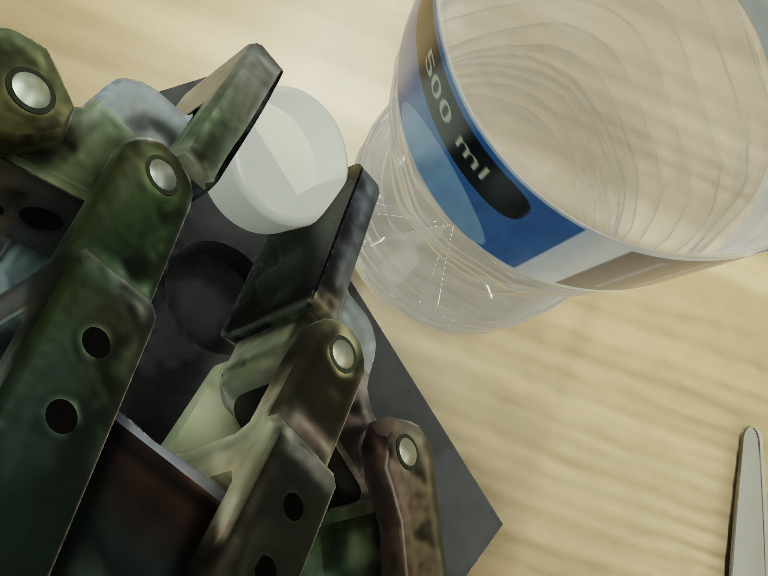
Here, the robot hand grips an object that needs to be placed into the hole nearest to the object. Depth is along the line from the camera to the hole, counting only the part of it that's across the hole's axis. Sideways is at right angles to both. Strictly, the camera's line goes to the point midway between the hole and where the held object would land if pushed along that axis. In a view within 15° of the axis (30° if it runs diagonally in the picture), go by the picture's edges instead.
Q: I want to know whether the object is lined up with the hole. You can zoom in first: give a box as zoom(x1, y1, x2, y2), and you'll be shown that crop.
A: zoom(0, 10, 420, 430)
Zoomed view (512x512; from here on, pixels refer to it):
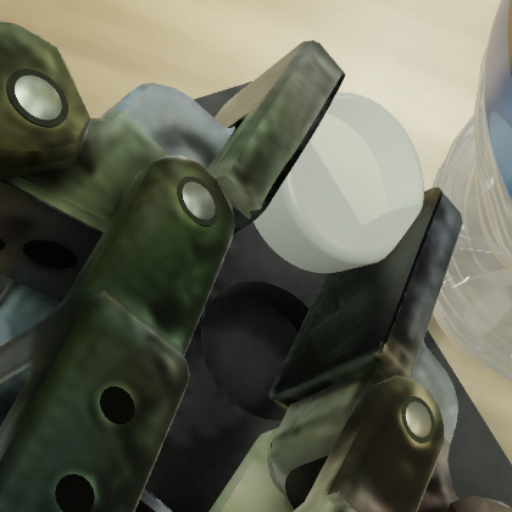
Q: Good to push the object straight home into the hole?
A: No. Swing the object's back end 11° up in the image and 11° away from the camera, pivoting on its leading end. Shift the object 16 mm down in the image. Then guide it straight in.
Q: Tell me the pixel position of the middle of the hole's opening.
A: (269, 349)
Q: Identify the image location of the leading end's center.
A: (318, 191)
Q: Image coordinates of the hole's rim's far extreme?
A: (313, 314)
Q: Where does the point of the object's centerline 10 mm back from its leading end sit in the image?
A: (355, 177)
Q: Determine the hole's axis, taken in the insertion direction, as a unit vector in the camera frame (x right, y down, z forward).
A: [-0.65, 0.34, 0.68]
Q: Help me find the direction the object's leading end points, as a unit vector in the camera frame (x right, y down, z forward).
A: [-0.65, 0.08, 0.76]
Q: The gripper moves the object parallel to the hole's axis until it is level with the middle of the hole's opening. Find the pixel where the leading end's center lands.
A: (213, 276)
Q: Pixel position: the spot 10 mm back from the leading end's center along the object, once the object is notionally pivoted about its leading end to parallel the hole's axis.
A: (355, 160)
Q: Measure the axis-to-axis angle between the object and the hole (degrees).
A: 15°
